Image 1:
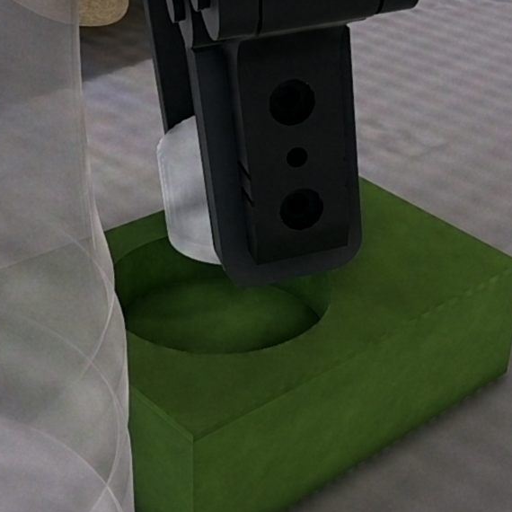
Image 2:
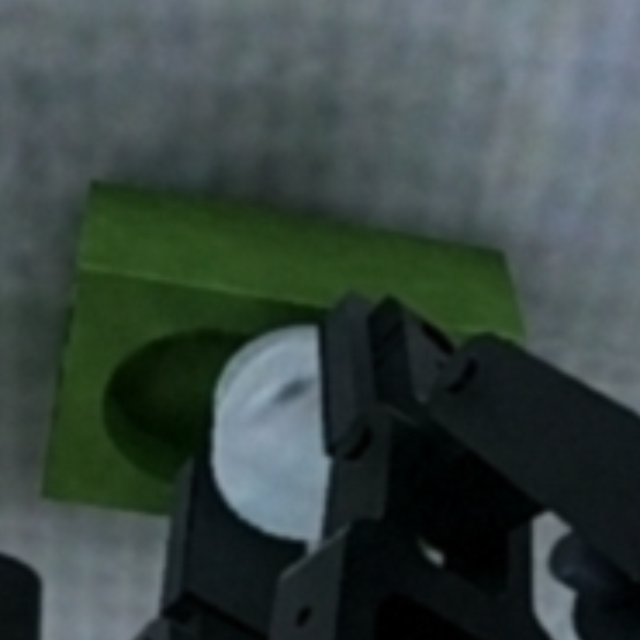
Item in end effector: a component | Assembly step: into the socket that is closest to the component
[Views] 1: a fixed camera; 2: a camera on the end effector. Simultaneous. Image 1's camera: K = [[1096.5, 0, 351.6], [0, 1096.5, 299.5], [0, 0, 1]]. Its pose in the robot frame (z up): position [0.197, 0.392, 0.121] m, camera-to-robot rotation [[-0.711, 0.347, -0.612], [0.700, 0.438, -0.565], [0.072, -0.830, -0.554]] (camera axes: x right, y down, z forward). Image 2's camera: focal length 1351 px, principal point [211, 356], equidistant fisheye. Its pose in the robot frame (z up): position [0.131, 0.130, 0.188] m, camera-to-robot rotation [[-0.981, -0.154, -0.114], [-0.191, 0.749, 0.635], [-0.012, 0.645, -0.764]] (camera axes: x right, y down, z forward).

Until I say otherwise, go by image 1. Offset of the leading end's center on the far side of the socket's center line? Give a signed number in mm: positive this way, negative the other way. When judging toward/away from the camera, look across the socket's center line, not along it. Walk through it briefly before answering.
Image 1: leading end at [259, 222], socket at [218, 286]
Image 2: leading end at [310, 407], socket at [210, 414]
Let g be the gap along the axis, d the offset away from image 1's camera, and s the offset to the right in image 1
s ≈ 6.5 mm
In image 1 it looks 11.0 mm out along the axis: 0.84 g + 0.55 d - 0.01 s = 11.0
In image 2 it looks -1.3 mm out along the axis: 0.68 g - 0.47 d + 0.57 s = -1.3
Solving: g = 3.2 mm, d = 15.3 mm
Answer: 15.3

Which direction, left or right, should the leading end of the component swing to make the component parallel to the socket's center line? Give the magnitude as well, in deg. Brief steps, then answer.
Leading end at [259, 222]
10 mm back along its center line: [252, 168]
If it were straight, that would be at [260, 169]
The difference has a component of 8.4 px left
At about 6.08 px/mm, that's 8.4 / 6.08 = 1.4 mm
Its tail end leans asin(1.4 / 10) = 8° that way, so its leading end points right
Answer: left, 8°

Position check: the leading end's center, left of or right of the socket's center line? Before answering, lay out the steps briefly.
Leading end at [259, 222], socket at [218, 286]
Gap along the axis ≈ 3.2 mm
Pushed straight in, it lands at [258, 238]
Its miss has a component of 39.3 px right
Scale that way ≈ 6.07 px/mm
Offset = 39.3 / 6.07 = 6.5 mm
Answer: right

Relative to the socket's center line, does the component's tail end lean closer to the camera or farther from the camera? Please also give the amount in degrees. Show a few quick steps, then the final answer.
If it were straight, the component would be seen about 60° from end-on
It's seen about 64° from end-on
Its tail end leans 64 - 60 = 4° farther from the camera, so its leading end points closer to the camera
Answer: farther, 4°
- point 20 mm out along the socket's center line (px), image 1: [219, 174]
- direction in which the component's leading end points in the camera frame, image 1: [0.07, 0.86, 0.50]
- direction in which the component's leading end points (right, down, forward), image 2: [0.04, -0.52, 0.85]
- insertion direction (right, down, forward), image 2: [0.01, -0.64, 0.76]
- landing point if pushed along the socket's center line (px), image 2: [309, 394]

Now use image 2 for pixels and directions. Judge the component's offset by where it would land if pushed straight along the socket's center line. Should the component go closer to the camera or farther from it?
Farther
